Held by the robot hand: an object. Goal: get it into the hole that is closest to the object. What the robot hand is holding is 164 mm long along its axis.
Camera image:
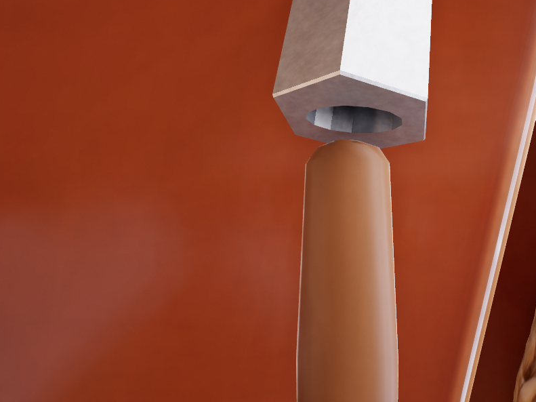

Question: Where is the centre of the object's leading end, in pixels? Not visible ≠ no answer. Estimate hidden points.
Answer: (346, 144)
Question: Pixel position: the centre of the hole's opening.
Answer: (352, 120)
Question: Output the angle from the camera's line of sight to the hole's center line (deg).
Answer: 63°
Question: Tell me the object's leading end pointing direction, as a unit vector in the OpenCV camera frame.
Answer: [0.01, -0.98, 0.20]
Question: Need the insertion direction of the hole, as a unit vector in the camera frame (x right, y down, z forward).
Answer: [0.12, -0.91, 0.40]
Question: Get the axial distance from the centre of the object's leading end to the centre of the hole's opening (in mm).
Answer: 4 mm
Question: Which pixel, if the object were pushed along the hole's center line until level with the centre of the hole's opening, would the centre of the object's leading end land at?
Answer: (348, 127)
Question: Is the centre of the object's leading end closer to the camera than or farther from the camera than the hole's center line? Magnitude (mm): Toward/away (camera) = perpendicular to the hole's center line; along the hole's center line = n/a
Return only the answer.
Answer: Farther, 3 mm
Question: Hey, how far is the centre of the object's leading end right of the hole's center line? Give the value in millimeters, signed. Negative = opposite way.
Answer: -1
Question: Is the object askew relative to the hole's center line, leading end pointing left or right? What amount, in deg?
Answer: Left, 7°
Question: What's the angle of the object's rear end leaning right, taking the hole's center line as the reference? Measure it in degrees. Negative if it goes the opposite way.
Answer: +7
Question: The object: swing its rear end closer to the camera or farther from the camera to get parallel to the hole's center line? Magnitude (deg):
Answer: Closer, 12°
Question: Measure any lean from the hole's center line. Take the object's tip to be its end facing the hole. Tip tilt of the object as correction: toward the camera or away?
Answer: As correction, the tip should be tilted 12° away from the camera.
